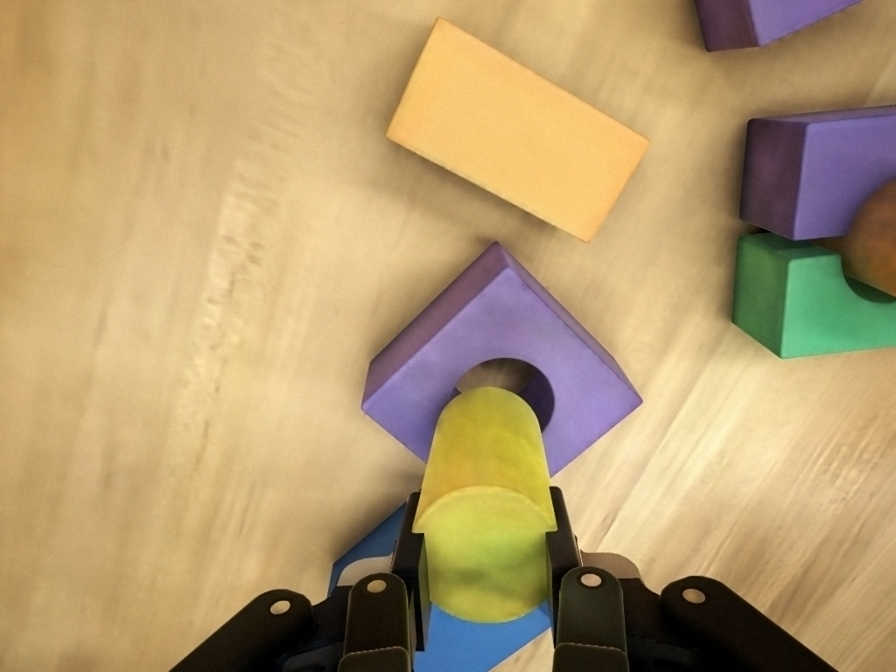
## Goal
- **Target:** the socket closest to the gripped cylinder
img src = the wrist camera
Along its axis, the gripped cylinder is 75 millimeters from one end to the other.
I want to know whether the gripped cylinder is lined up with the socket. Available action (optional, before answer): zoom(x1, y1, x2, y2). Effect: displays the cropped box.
zoom(280, 300, 650, 670)
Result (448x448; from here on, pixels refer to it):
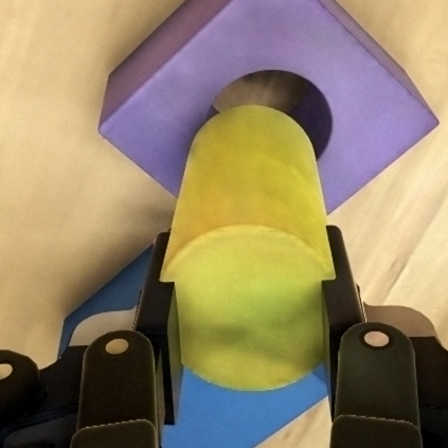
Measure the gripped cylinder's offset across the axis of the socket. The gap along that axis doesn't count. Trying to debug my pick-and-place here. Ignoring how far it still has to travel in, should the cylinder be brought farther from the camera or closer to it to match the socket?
Closer
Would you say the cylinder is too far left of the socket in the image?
Yes
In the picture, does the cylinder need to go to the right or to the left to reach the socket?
It needs to go to the right.
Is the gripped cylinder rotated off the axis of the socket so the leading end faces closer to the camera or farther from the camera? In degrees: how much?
farther, 9 degrees
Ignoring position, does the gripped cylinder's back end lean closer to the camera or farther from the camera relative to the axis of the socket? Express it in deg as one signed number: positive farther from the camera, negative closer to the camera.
-9
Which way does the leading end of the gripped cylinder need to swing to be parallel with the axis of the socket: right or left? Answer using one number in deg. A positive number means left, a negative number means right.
4
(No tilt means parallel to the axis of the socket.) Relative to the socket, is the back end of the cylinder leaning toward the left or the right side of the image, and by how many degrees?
Toward the left side, 4 degrees
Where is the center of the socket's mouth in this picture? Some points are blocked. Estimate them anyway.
[268, 127]
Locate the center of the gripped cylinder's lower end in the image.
[251, 164]
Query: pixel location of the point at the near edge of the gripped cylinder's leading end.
[240, 104]
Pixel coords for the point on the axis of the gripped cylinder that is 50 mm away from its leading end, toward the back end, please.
[249, 250]
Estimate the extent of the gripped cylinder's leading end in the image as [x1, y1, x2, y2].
[188, 104, 314, 221]
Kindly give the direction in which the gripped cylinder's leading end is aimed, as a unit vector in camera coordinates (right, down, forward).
[0.07, -0.24, 0.97]
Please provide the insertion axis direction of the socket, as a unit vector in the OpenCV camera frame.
[-0.03, -0.38, 0.93]
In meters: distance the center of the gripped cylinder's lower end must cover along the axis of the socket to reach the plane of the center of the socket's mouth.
0.007 m
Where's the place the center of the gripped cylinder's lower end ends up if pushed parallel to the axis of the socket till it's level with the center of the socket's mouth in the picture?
[249, 152]
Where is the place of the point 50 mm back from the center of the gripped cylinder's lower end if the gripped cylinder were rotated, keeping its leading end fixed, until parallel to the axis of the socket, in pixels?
[270, 276]
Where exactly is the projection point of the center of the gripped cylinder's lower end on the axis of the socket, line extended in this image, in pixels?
[271, 139]
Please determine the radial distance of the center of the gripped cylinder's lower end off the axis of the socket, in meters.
0.010 m
